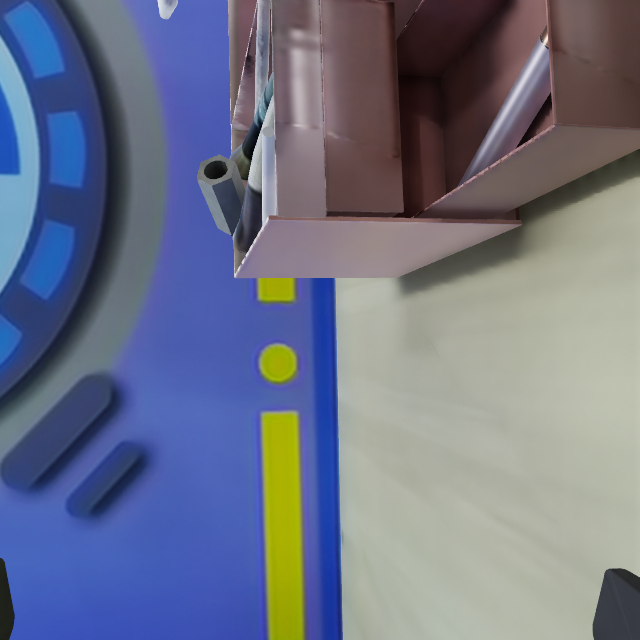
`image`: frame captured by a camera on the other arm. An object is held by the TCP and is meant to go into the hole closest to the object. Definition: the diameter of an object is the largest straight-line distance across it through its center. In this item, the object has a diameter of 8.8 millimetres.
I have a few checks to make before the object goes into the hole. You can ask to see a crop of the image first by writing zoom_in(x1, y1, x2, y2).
zoom_in(50, 0, 360, 310)
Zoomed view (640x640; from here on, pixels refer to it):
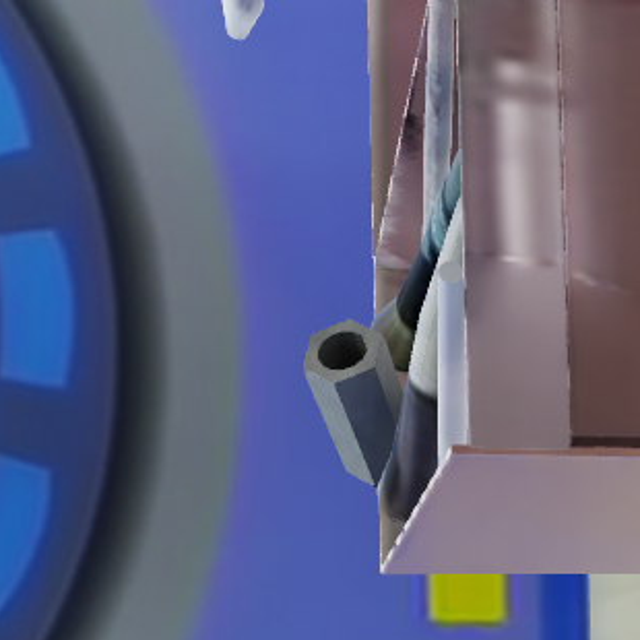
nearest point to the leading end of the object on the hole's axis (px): (224, 43)

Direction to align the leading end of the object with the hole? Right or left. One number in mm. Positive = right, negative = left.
-3.0

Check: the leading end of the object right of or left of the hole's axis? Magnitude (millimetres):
3.0 mm right
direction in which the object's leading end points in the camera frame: [-0.34, 0.56, 0.75]

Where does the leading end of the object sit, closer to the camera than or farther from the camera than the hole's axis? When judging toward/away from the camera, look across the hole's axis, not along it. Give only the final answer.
farther

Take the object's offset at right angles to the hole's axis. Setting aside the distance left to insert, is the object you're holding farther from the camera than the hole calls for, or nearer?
Farther
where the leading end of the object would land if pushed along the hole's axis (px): (351, 342)

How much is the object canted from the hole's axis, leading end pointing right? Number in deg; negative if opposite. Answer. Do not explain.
-28

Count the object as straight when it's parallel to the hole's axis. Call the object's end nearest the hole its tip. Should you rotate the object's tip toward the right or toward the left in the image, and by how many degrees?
Toward the right, 28°
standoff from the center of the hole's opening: 94.6 mm
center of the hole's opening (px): (342, 350)
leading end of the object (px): (236, 34)
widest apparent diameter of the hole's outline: 51 px
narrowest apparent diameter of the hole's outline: 37 px
